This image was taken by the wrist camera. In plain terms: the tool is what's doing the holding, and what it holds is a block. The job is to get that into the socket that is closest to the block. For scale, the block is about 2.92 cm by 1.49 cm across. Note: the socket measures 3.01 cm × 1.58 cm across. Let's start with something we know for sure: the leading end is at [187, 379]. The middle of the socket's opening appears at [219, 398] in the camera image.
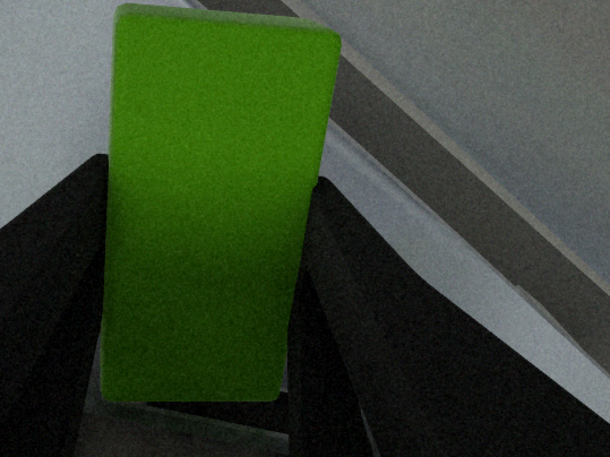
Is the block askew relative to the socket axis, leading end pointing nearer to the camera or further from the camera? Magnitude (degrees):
Further, 11°
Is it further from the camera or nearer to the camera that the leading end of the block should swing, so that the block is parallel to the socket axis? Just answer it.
Nearer
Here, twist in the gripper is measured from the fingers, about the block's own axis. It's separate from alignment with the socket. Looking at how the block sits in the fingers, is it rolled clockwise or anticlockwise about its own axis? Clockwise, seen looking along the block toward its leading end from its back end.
Anticlockwise
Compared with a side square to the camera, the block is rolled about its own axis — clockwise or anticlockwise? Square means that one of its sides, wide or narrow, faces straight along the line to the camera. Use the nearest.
Anticlockwise
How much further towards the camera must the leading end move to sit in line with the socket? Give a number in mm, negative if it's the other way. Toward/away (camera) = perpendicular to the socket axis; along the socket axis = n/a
0
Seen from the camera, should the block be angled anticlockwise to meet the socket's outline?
No
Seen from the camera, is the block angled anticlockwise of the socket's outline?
Yes
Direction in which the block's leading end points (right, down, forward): [-0.09, 0.90, 0.43]
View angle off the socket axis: 65°
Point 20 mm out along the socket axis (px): [232, 285]
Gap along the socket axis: 3 mm
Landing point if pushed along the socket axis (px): [185, 394]
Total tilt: 11°
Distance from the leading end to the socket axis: 6 mm
